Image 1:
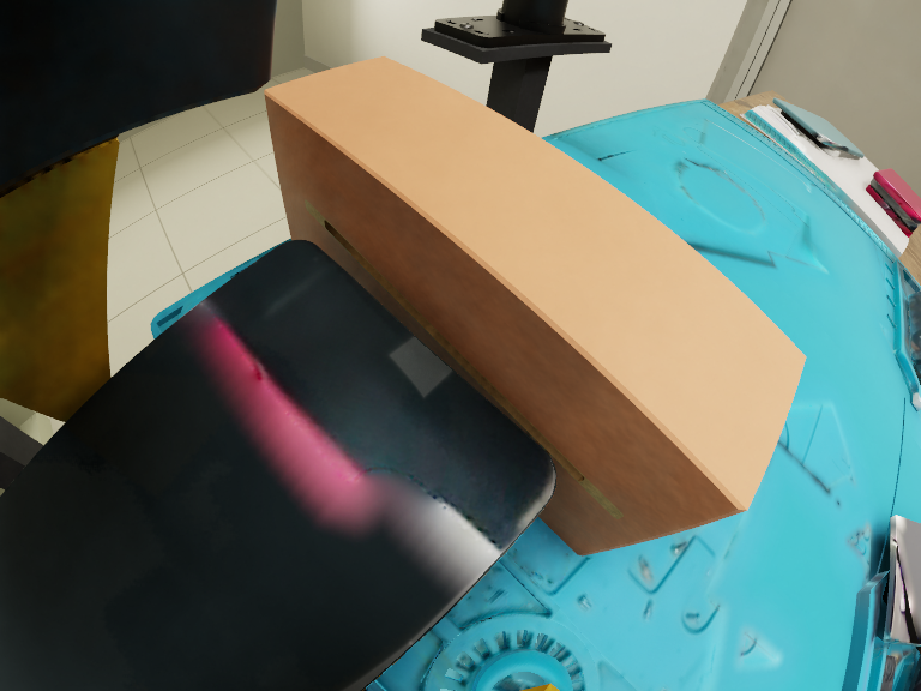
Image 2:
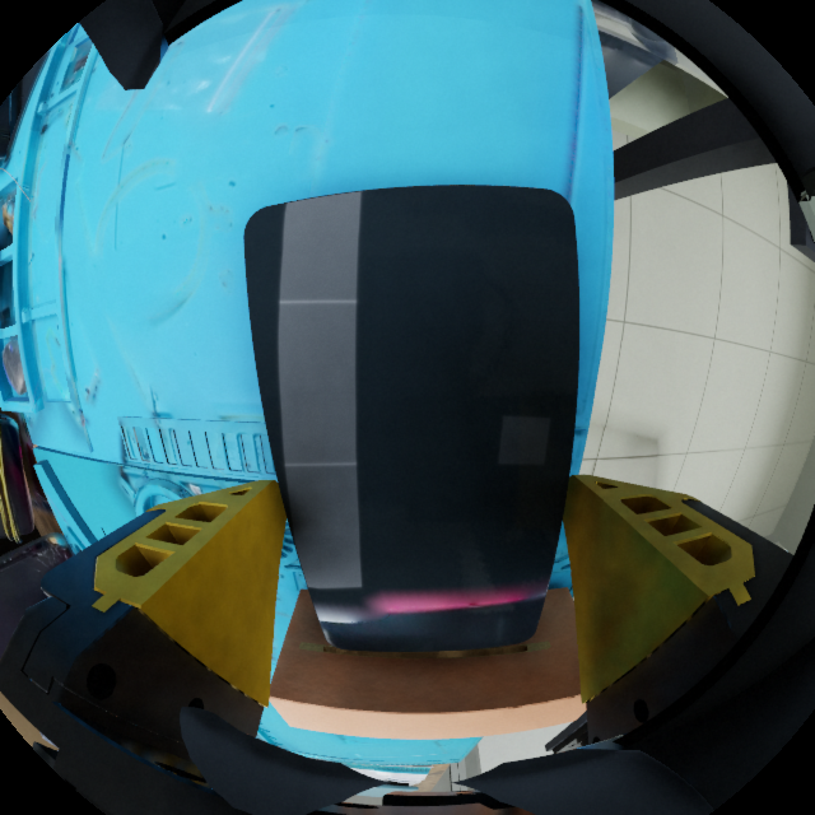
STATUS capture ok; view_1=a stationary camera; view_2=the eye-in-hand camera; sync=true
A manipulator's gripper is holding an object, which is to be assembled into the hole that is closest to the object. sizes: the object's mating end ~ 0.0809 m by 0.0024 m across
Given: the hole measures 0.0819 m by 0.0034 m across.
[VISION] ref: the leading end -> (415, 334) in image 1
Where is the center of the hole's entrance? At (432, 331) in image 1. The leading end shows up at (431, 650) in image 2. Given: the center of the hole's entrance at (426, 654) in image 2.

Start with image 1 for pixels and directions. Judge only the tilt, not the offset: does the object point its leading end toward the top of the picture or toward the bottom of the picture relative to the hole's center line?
up
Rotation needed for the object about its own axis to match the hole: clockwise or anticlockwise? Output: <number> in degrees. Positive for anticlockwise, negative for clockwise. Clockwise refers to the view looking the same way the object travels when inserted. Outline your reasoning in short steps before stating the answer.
Across its leading end, its midline runs from (309, 238) to (559, 461)
Matched to the hole, that would run from (309, 239) to (560, 461)
So it's rolled about 1° clockwise
Answer: +1
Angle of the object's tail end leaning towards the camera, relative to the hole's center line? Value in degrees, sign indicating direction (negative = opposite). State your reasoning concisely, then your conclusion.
If it were straight, the object would be seen about 68° from end-on
It's seen about 70° from end-on
Its tail end leans 70 - 68 = 2° further from the camera, so its leading end points nearer to the camera
Answer: -2
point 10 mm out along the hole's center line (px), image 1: (392, 358)
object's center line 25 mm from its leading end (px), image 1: (318, 417)
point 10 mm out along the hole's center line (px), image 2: (428, 642)
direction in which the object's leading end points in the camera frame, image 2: [0.06, 0.96, 0.28]
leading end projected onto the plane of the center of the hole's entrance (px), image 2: (430, 653)
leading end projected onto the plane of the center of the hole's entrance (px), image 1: (427, 327)
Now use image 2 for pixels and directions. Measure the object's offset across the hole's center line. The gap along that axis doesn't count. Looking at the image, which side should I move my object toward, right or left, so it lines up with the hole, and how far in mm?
Left, 1.5 mm
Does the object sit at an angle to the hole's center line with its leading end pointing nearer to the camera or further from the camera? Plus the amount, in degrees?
3° nearer
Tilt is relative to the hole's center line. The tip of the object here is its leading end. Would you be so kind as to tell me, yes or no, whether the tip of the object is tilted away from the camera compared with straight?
No
